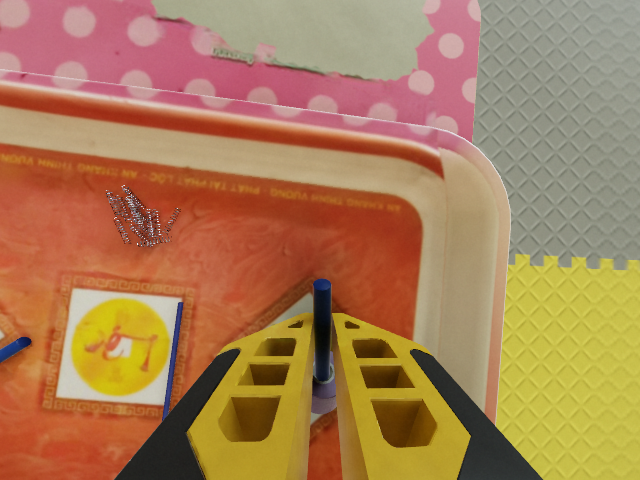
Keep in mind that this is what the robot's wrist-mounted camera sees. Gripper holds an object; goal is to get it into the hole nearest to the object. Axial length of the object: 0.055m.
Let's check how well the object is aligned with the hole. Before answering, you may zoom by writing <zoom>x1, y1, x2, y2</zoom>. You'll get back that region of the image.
<zoom>260, 330, 360, 430</zoom>
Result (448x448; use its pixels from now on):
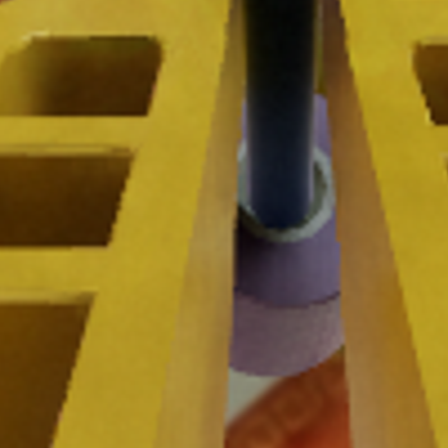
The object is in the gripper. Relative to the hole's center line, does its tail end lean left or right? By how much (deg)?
left, 7°
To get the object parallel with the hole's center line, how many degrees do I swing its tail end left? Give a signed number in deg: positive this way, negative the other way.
-7
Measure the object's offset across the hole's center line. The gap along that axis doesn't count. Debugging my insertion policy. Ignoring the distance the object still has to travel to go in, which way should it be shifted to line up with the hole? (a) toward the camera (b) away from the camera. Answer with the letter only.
b
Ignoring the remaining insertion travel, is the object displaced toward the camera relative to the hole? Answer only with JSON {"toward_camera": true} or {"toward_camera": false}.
{"toward_camera": true}
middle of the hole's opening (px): (280, 182)
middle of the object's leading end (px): (280, 197)
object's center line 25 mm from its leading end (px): (279, 41)
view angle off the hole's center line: 31°
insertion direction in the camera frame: [-0.12, 0.87, 0.48]
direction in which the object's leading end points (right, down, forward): [0.01, 0.88, 0.48]
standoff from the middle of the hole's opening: 2 mm
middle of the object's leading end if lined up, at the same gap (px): (282, 174)
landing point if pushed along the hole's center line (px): (278, 205)
